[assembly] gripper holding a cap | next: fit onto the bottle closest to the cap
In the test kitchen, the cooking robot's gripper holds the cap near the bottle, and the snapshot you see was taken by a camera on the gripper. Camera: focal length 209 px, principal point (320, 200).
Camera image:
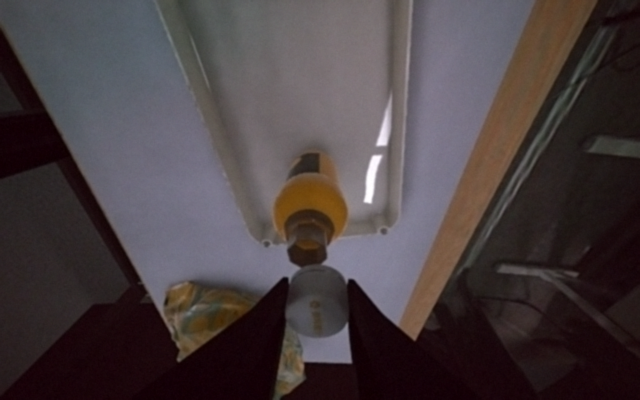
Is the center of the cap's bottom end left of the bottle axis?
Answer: no
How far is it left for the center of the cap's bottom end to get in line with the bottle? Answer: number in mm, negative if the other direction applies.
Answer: +7.0
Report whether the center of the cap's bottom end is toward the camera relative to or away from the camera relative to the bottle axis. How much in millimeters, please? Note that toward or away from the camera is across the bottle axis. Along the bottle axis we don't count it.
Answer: 3.6 mm away
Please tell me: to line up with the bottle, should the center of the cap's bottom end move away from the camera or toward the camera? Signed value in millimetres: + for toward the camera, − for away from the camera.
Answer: +3.6
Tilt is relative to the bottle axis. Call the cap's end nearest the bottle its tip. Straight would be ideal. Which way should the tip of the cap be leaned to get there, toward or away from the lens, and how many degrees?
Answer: Toward the lens, 5°
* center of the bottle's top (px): (307, 254)
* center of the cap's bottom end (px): (318, 286)
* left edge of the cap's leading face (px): (289, 284)
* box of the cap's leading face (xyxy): [289, 264, 346, 306]
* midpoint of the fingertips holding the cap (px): (318, 287)
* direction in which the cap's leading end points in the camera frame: [0.02, -0.42, 0.91]
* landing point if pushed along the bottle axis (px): (318, 259)
